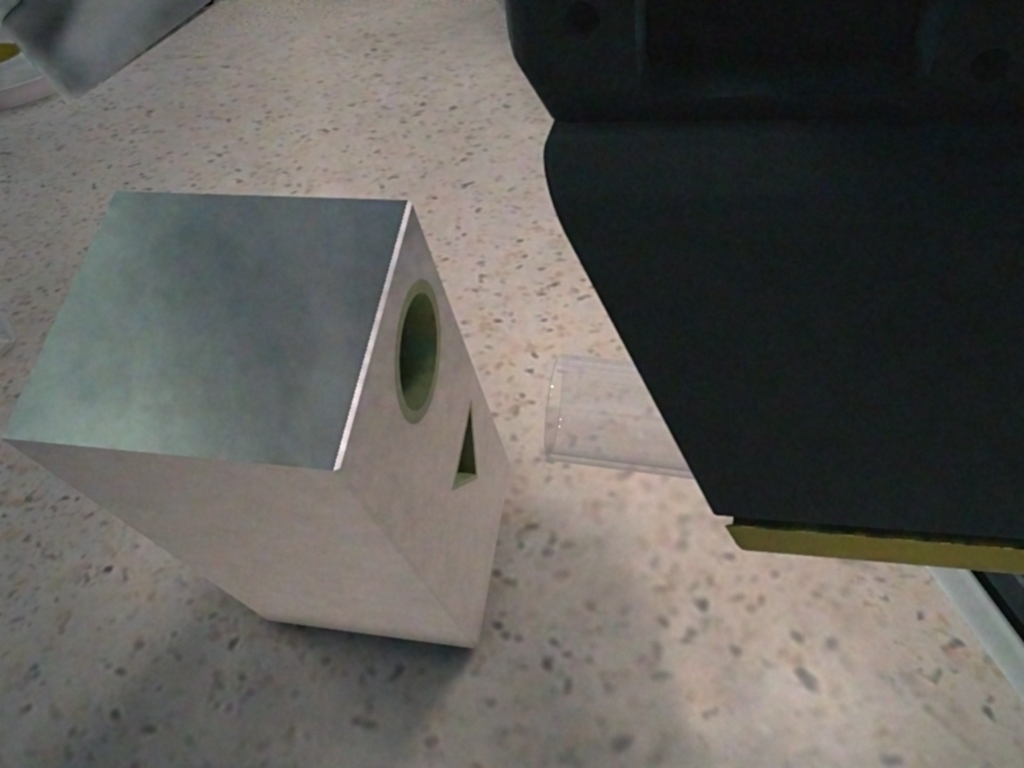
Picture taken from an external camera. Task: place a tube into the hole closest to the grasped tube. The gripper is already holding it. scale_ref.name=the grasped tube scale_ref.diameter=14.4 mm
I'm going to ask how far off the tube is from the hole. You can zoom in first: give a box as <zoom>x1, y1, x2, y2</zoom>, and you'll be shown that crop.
<zoom>310, 240, 730, 660</zoom>
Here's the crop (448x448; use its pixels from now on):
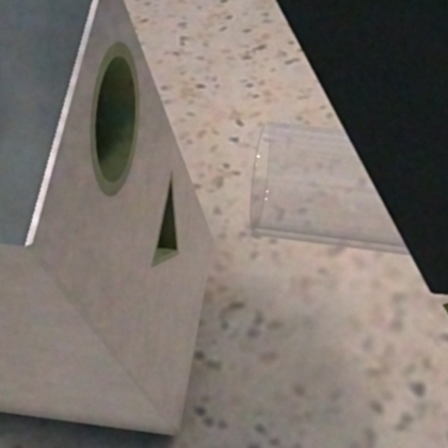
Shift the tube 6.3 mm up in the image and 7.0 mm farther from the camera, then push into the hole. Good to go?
Not yet. Swing the tube's tail end 2 degrees up in the image and 2 degrees closer to the camera, pivoting on its leading end. Then make that move, and slide it straight in.
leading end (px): (259, 178)
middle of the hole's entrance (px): (116, 119)
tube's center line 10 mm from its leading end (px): (339, 187)
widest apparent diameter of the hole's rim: 127 px
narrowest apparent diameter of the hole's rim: 40 px
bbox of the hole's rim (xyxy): [95, 55, 135, 182]
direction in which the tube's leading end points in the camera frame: [-0.98, -0.11, 0.18]
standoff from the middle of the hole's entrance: 21.6 mm
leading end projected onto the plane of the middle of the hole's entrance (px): (96, 165)
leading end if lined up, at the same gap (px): (271, 129)
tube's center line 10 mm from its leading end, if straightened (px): (339, 184)
